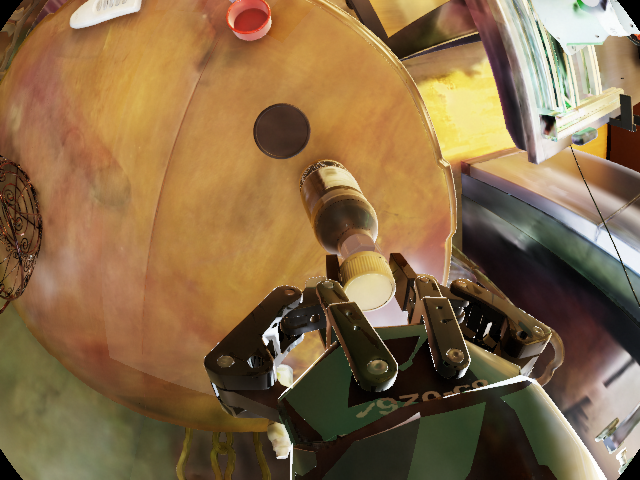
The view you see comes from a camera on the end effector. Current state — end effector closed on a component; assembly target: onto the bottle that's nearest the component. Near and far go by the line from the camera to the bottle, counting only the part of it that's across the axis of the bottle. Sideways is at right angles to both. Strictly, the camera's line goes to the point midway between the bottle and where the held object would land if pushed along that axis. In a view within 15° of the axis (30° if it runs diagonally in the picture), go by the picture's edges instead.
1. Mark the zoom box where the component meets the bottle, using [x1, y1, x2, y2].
[320, 220, 420, 320]
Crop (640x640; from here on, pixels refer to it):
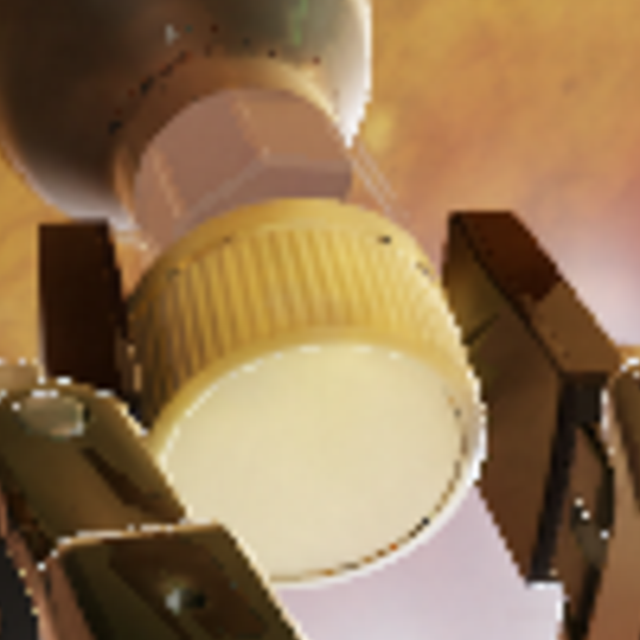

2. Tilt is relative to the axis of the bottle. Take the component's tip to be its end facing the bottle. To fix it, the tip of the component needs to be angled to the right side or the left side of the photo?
It needs to be angled to the left side.

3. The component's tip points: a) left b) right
b

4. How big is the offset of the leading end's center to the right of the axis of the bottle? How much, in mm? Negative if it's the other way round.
-3.8

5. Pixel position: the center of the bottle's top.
(289, 268)

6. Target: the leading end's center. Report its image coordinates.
(281, 339)

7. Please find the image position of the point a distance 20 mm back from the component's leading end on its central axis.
(315, 474)

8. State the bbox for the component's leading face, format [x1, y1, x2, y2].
[114, 197, 442, 464]

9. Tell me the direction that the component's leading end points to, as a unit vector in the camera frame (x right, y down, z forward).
[-0.02, -0.51, 0.86]

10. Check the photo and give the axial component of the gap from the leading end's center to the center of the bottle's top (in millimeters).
9.0 mm

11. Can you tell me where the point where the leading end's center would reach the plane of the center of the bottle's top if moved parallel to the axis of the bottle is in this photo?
(258, 291)

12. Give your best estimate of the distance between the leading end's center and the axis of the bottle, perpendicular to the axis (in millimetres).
3.9 mm
